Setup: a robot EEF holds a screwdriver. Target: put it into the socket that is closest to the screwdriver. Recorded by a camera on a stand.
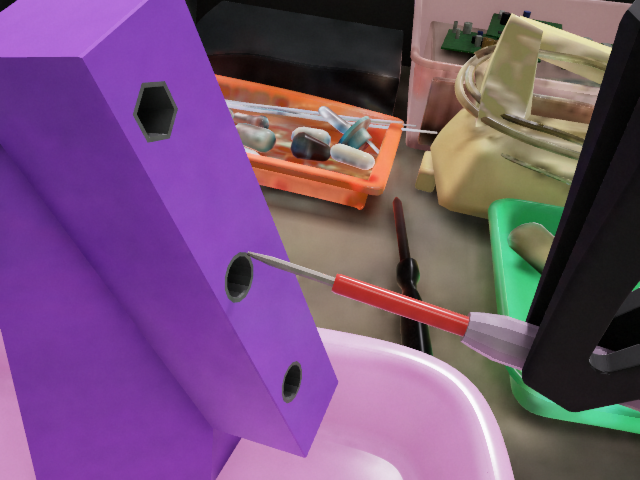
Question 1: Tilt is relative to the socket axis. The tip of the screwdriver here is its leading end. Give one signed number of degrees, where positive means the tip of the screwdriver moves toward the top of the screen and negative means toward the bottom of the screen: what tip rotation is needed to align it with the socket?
-9
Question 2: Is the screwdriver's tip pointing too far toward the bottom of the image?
No
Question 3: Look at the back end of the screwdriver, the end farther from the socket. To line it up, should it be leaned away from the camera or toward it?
Toward it
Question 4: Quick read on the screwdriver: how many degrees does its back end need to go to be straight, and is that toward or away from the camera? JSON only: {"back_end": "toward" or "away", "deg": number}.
{"back_end": "toward", "deg": 20}
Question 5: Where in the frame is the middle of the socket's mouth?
(239,277)
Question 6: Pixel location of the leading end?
(247,253)
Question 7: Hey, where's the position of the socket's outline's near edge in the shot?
(227,275)
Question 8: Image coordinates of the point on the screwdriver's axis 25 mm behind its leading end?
(346,286)
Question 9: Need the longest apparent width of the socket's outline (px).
43 px
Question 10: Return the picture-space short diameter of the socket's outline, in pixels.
23 px
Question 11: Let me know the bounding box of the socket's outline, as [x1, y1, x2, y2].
[227, 256, 251, 298]
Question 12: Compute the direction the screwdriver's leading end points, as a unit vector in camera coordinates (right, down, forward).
[-0.94, -0.31, 0.10]
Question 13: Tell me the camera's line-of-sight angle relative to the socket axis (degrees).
58°
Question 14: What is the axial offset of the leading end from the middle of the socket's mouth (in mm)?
1.1 mm
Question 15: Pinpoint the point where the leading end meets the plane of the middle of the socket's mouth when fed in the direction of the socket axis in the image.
(243,252)
